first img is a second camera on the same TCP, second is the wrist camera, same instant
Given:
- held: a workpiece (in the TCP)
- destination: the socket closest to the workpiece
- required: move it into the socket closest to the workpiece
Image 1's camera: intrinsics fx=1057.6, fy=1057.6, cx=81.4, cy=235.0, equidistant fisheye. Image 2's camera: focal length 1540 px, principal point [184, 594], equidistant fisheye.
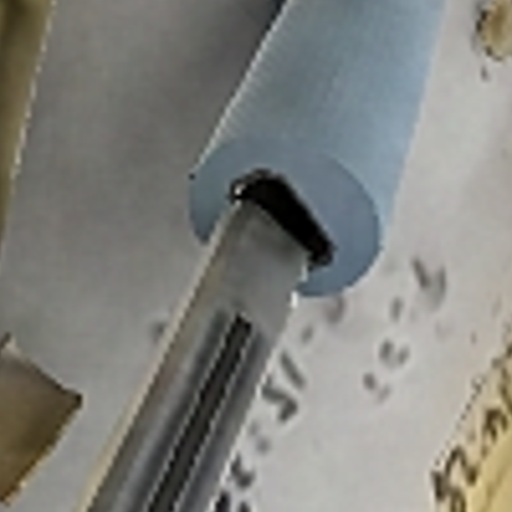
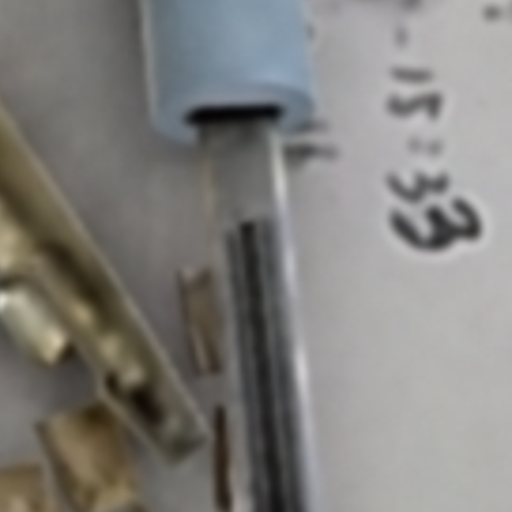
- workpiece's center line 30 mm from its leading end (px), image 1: [162, 472]
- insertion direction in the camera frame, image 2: [-0.09, -0.99, 0.09]
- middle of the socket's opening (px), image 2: [234, 115]
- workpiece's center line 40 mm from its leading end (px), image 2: [271, 443]
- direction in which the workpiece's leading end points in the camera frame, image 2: [-0.09, -0.99, 0.08]
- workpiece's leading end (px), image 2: [237, 128]
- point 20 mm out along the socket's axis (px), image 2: [250, 268]
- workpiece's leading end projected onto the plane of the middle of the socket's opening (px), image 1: [269, 233]
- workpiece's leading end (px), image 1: [266, 239]
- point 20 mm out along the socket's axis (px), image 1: [222, 365]
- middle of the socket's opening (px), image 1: [282, 222]

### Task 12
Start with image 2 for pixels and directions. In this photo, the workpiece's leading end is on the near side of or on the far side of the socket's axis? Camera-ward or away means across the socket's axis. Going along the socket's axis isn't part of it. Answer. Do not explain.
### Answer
far side

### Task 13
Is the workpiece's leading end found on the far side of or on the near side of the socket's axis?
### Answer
far side
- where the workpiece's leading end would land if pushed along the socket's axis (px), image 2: [236, 121]
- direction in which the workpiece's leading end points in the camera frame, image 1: [0.40, -0.63, 0.67]
